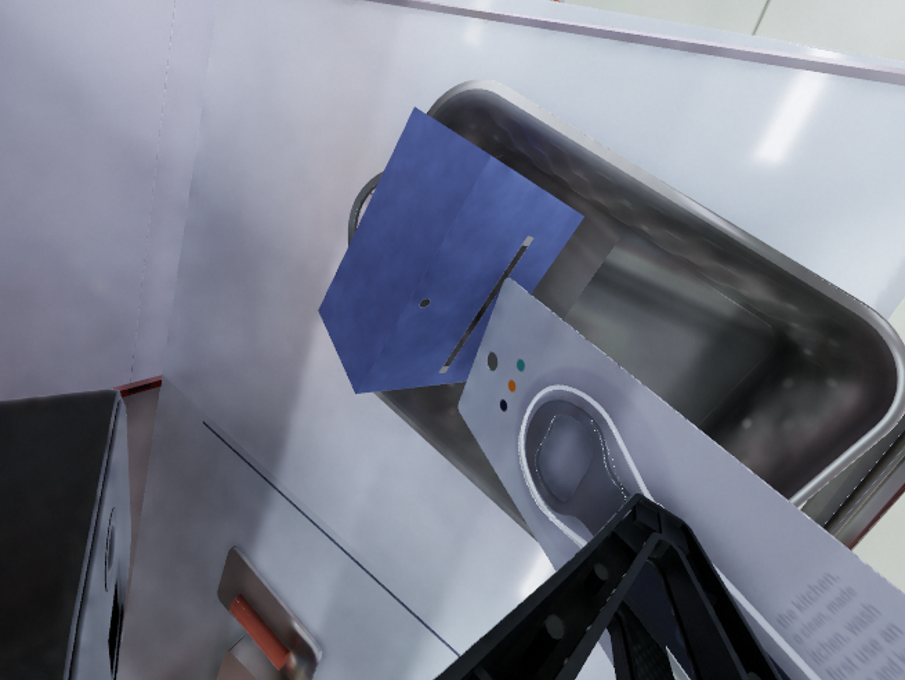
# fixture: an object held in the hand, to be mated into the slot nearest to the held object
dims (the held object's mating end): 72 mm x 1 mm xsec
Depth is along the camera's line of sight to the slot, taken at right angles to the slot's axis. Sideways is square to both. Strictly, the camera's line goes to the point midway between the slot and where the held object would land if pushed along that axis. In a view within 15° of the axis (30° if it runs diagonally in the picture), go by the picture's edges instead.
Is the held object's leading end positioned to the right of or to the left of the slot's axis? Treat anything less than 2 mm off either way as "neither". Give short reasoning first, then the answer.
Leading end at [480, 346], slot at [482, 310]
Gap along the axis ≈ 15.6 mm
Pushed straight in, it lands at [462, 324]
Its miss has a component of 24.9 px left
Scale that way ≈ 2.07 px/mm
Offset = 24.9 / 2.07 = 12.0 mm
Final answer: Left
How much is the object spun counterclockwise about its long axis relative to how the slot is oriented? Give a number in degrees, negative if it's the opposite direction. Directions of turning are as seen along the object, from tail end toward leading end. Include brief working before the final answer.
Across its leading end, its midline runs from [457, 407] to [506, 276]
Matched to the slot, that would run from [446, 407] to [517, 278]
So it's rolled about 10° counterclockwise
Final answer: 10
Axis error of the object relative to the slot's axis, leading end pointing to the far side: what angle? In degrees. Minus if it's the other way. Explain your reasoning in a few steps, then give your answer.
If it were straight, the object would be seen about 61° from end-on
It's seen about 48° from end-on
Its tail end leans 61 - 48 = 13° to the near side, so its leading end points to the far side
Final answer: 13
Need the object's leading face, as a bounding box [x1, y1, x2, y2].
[458, 276, 505, 406]
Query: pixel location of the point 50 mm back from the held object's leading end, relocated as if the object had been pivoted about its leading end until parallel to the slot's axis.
[554, 438]
